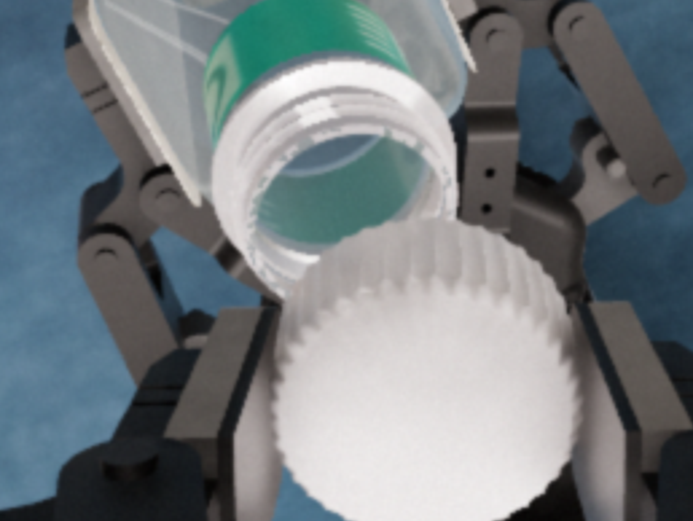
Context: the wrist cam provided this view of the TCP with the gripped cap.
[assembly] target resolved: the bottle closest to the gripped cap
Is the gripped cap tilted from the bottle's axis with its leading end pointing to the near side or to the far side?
Far side
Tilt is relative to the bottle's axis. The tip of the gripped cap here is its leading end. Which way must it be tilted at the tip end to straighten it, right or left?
left
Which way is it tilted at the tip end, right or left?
right
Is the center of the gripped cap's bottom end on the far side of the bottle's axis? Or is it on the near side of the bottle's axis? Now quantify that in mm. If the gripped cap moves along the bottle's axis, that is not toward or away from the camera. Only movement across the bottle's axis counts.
4.6 mm to the far side
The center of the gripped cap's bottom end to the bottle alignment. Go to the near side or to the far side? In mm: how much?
4.6 mm to the near side
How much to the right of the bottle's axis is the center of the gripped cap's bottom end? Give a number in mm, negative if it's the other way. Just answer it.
3.1
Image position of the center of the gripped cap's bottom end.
(424, 345)
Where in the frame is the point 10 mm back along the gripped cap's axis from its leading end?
(425, 396)
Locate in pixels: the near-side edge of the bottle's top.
(318, 132)
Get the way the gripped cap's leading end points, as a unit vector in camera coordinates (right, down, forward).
[-0.01, -0.35, 0.94]
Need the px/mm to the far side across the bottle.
6.1
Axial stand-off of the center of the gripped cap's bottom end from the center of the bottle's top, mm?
25.5 mm
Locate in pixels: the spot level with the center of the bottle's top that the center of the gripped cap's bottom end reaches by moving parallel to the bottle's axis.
(383, 240)
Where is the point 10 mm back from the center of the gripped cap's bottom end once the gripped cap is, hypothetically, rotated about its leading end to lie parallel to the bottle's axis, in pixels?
(444, 395)
